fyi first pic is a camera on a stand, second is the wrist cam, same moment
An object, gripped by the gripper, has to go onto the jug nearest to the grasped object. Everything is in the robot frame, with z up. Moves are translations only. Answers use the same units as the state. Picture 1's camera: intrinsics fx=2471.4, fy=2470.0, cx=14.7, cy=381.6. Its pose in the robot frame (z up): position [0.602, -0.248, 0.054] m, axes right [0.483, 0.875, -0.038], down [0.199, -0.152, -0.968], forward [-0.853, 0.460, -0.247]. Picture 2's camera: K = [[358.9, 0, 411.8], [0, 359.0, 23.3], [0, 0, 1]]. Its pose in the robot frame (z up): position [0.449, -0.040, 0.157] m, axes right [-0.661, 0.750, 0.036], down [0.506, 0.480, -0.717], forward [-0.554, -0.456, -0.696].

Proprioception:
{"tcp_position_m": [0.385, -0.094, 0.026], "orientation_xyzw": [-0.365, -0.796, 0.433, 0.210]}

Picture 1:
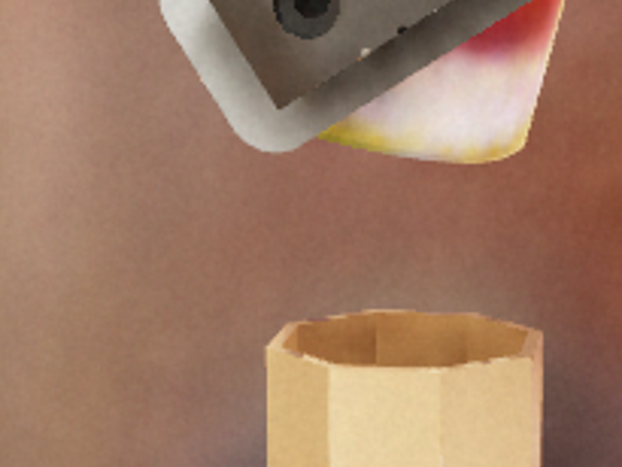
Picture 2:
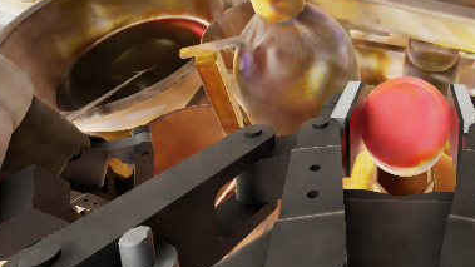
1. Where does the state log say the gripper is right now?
[0.385, -0.094, 0.026]
